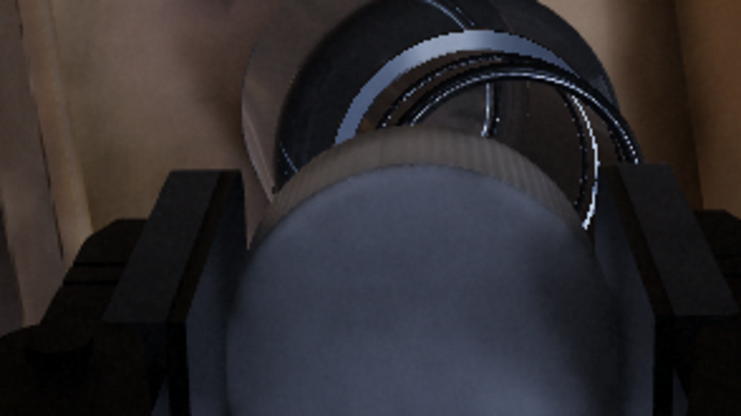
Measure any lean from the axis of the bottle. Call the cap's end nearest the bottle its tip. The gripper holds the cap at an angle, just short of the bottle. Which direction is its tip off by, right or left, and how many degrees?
Right, 12 degrees
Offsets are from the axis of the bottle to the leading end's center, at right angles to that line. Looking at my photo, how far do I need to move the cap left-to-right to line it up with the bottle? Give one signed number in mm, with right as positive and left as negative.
+13.0 mm
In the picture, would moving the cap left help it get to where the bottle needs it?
No
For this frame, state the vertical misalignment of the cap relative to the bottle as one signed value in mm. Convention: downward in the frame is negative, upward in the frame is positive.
-6.3 mm
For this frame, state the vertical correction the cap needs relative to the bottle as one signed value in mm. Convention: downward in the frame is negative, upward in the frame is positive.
+6.3 mm
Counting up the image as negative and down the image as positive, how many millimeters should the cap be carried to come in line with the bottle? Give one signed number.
-6.3 mm
